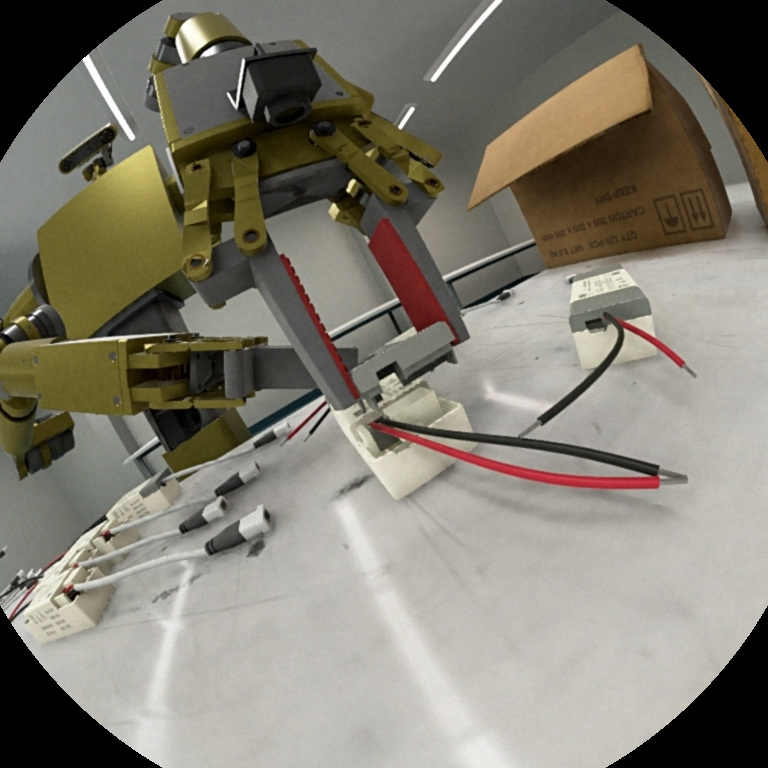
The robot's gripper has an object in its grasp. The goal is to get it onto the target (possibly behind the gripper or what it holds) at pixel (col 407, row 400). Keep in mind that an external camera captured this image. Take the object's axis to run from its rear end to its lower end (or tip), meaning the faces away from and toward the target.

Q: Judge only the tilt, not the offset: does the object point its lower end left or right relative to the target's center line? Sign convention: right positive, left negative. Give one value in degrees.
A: +3

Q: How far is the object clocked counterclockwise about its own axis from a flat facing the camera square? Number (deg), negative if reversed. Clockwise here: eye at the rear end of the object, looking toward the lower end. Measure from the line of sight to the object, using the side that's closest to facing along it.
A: +21

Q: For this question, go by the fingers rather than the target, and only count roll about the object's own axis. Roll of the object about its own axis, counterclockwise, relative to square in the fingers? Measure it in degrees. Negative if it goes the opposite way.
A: 0

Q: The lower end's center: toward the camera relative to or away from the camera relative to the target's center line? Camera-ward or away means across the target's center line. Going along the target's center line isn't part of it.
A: Toward

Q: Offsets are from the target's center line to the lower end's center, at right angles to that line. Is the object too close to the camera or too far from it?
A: Too close

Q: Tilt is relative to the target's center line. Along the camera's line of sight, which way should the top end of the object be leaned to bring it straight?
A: Toward the camera

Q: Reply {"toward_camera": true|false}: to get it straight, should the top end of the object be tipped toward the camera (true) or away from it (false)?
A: {"toward_camera": true}

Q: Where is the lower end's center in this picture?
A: (410, 390)

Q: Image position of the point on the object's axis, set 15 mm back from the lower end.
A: (390, 355)

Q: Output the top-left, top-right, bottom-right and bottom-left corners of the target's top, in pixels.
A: (382, 410), (421, 386), (434, 390), (392, 416)

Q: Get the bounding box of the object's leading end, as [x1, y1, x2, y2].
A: [363, 364, 459, 415]

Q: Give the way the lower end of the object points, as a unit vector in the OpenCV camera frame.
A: [0.49, 0.87, 0.07]

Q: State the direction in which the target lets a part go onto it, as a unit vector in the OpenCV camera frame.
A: [0.44, 0.86, 0.25]

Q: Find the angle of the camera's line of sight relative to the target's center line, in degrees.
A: 71 degrees

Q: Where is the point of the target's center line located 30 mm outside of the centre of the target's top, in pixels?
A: (375, 334)

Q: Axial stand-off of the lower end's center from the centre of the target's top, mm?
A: 6 mm

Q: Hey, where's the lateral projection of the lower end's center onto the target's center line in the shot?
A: (401, 387)

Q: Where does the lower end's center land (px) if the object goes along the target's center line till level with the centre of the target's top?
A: (416, 404)
